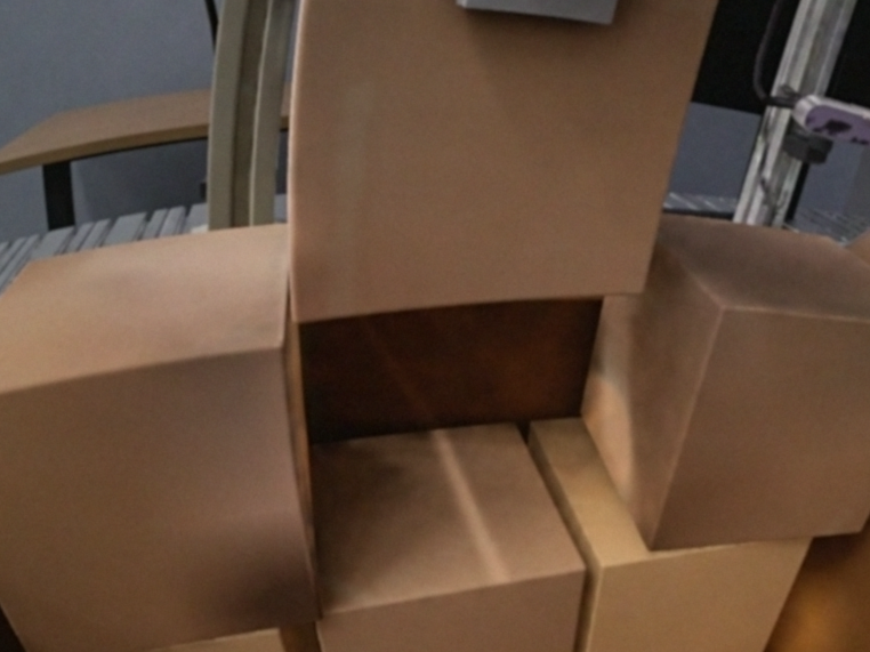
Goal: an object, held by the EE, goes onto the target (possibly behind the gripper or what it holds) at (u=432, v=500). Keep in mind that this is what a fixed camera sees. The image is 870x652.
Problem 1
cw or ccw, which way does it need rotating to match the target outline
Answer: cw

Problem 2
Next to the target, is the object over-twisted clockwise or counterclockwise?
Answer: counterclockwise

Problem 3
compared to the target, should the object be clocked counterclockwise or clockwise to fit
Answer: clockwise
